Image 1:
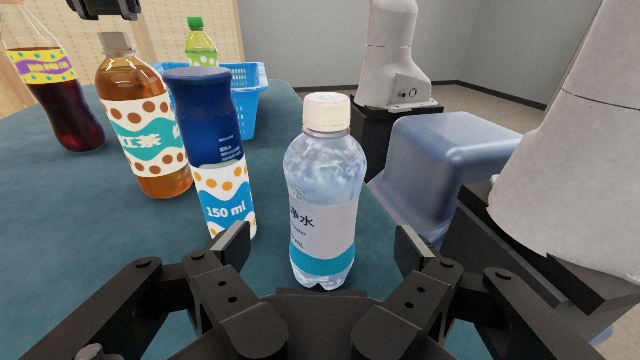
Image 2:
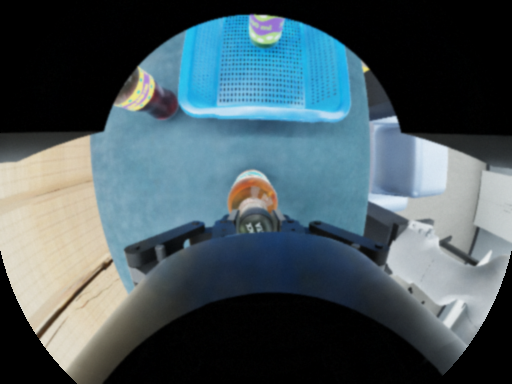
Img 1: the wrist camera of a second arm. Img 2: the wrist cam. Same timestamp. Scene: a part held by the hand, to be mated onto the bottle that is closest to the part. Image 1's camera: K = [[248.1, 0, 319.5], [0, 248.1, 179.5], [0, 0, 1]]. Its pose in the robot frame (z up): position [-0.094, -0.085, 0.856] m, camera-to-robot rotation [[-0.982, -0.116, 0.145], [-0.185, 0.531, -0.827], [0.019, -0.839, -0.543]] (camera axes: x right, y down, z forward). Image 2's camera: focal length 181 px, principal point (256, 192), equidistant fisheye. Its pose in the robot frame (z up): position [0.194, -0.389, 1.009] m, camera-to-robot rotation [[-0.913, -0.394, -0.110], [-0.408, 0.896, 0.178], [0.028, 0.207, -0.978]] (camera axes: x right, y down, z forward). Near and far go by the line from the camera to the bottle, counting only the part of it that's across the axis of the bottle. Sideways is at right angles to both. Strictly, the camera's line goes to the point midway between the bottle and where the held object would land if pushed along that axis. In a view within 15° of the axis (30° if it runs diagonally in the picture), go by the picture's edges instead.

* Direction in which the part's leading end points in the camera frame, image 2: [-0.01, -0.24, 0.97]
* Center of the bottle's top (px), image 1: (112, 32)
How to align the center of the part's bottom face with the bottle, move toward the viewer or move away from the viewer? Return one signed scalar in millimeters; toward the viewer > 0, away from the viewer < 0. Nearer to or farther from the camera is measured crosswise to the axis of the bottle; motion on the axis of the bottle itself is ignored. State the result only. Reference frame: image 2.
-1
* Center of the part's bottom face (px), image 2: (255, 222)
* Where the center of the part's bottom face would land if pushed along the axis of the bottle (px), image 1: (115, 32)
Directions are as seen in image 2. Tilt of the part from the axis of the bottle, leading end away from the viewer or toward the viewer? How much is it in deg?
2° toward
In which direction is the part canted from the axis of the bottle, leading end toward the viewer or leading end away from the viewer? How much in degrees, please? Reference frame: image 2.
2° toward
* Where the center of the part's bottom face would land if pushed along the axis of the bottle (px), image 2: (255, 216)
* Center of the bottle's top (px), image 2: (253, 217)
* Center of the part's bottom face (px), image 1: (108, 14)
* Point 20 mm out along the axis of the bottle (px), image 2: (253, 225)
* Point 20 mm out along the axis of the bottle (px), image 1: (102, 8)
